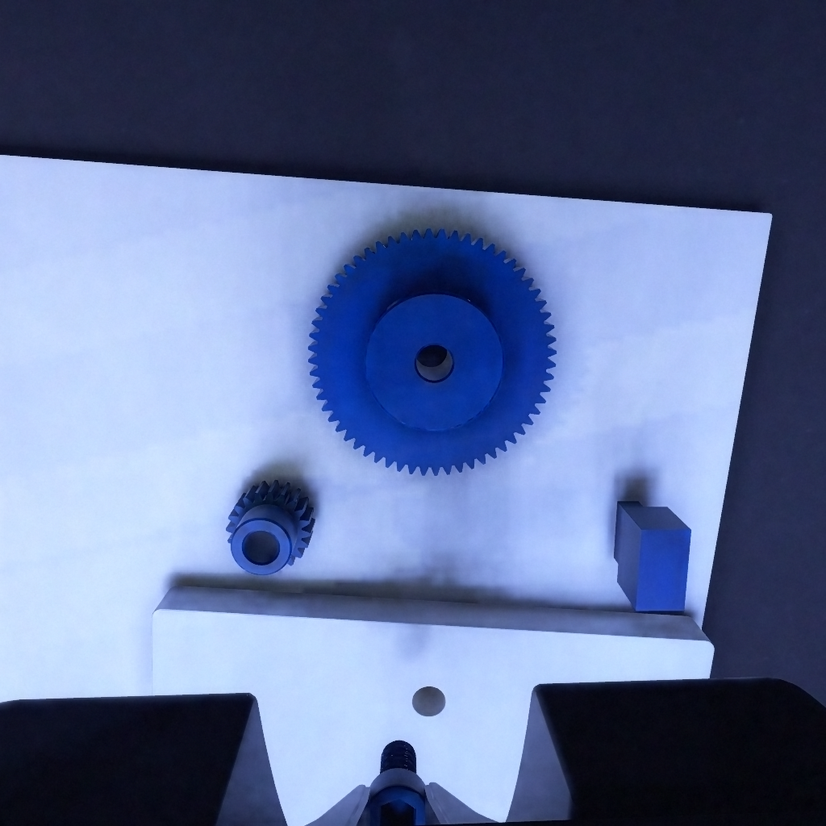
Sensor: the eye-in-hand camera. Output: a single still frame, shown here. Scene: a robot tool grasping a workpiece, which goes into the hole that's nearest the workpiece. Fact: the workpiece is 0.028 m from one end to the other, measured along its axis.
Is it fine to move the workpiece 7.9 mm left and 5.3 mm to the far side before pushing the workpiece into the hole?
Not yet. That move goes the wrong way. Swing the workpiece's tail end 15.2° to the far side, pivoting on its leading end. Shift the workpiece 7.9 mm right and 5.3 mm to the far side. Then slide it straight in.
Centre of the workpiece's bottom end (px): (398,756)
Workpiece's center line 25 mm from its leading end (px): (397,810)
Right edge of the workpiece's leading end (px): (416,756)
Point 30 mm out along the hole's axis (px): (433,779)
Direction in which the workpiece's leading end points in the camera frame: [-0.01, 0.05, 1.00]
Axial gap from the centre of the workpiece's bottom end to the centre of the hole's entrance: 28.6 mm
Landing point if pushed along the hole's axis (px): (399,685)
